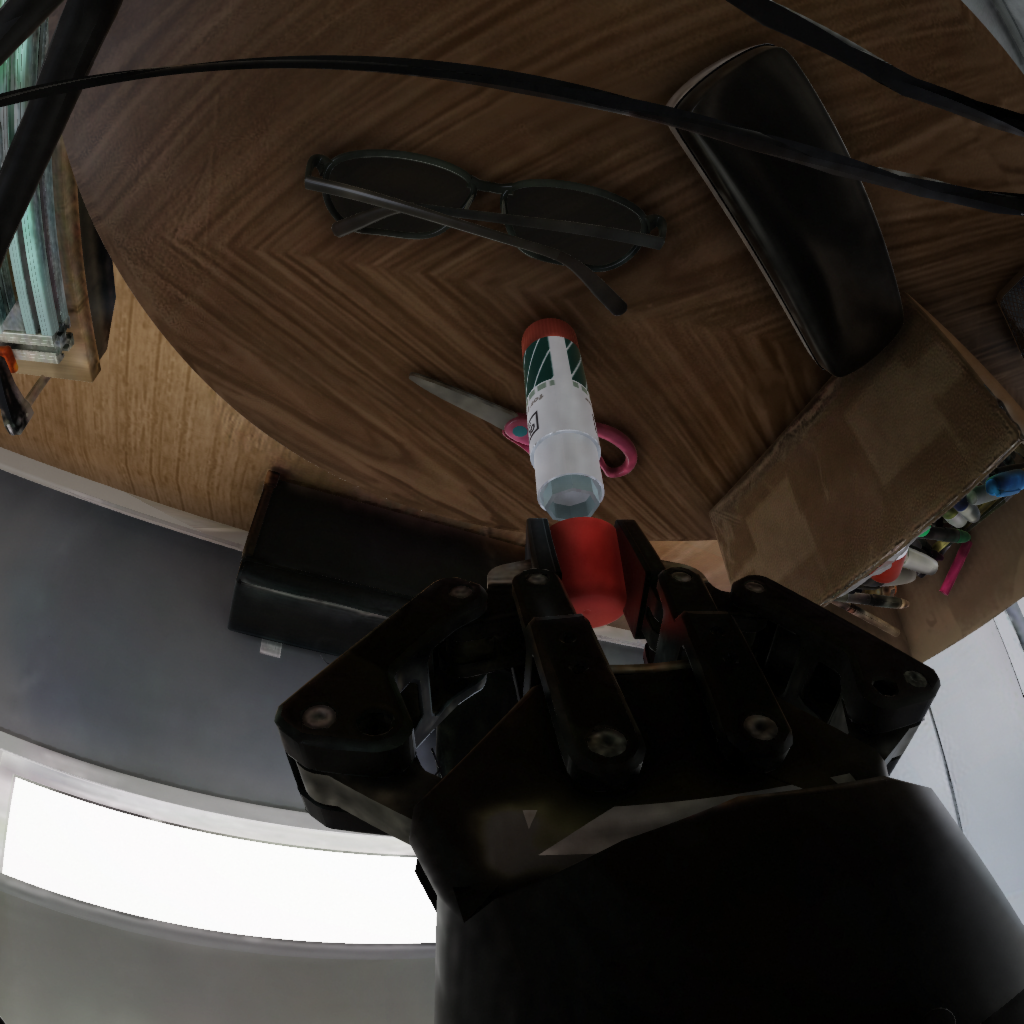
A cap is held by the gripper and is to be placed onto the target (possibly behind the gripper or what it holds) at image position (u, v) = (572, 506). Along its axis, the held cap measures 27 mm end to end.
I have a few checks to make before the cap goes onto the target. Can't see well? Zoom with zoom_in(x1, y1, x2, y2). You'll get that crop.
zoom_in(510, 430, 720, 640)
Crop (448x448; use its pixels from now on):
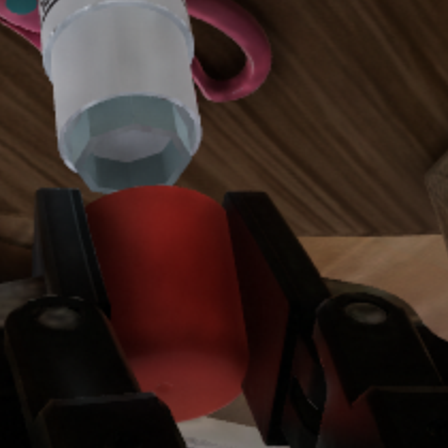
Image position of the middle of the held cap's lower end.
[146, 237]
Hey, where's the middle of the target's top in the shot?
[132, 162]
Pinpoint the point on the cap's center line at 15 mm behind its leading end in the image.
[156, 319]
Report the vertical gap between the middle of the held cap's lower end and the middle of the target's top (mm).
12.9 mm
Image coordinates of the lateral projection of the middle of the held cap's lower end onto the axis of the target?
[140, 228]
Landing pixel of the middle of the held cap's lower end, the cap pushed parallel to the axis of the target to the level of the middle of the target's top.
[137, 172]
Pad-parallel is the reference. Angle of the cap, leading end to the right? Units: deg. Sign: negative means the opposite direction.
0
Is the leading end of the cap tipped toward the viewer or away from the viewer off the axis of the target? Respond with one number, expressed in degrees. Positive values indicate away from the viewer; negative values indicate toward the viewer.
0
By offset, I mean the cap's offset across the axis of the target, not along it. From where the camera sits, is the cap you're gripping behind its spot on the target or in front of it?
Behind
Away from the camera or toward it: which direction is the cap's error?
Away from the camera.
